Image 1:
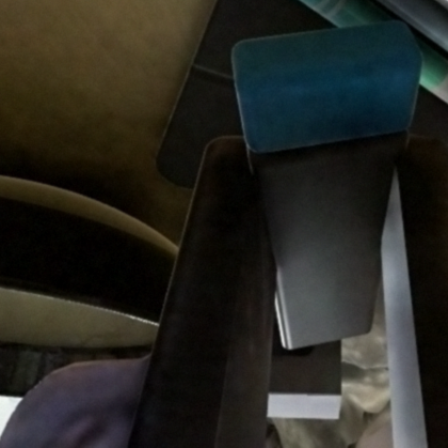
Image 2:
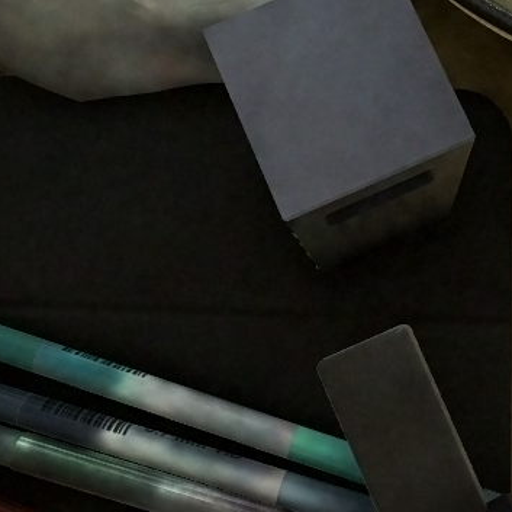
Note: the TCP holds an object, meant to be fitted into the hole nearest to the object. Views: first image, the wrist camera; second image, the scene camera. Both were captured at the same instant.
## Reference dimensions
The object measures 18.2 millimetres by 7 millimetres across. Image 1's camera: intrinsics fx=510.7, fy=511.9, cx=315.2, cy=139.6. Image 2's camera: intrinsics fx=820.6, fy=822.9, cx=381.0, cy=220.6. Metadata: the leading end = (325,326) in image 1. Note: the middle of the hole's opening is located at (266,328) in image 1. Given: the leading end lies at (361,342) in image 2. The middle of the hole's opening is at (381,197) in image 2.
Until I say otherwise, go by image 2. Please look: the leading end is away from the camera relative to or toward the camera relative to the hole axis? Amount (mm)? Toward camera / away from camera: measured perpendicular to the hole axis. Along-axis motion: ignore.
Toward, 6.3 mm
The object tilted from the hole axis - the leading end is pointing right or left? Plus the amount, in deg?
0°
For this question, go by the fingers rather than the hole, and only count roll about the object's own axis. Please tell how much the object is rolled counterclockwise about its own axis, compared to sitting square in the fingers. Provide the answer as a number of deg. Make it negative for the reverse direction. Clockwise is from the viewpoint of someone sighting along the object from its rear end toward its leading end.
13
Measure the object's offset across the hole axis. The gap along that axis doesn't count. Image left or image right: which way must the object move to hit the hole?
Image right
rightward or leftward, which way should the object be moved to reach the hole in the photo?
rightward
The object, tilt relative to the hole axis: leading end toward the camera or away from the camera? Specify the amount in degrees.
Toward, 5°
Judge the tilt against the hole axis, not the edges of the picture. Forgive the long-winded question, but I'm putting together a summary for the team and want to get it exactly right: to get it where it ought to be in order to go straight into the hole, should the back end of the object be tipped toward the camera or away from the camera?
Toward
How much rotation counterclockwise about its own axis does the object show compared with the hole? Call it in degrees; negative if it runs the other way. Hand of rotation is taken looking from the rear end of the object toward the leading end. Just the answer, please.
13
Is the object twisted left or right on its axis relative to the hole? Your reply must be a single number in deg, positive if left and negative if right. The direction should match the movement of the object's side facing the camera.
13
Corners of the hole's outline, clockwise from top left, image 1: (223,302), (314,304), (313,356), (216,353)
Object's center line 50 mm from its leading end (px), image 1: (325,180)
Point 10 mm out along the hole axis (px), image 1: (262,316)
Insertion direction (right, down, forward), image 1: [0.02, 0.58, 0.81]
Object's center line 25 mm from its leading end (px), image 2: (417,472)
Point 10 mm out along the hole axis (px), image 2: (402,244)
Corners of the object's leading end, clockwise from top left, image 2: (312,364), (322,359), (409,320), (403,324)
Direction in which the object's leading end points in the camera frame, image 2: [-0.40, -0.91, 0.09]
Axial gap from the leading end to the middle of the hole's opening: 24.2 mm
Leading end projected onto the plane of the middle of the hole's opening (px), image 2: (309,222)
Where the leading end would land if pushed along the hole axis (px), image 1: (325,355)
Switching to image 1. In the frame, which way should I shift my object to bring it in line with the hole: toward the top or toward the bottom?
top
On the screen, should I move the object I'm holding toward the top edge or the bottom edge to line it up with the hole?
top
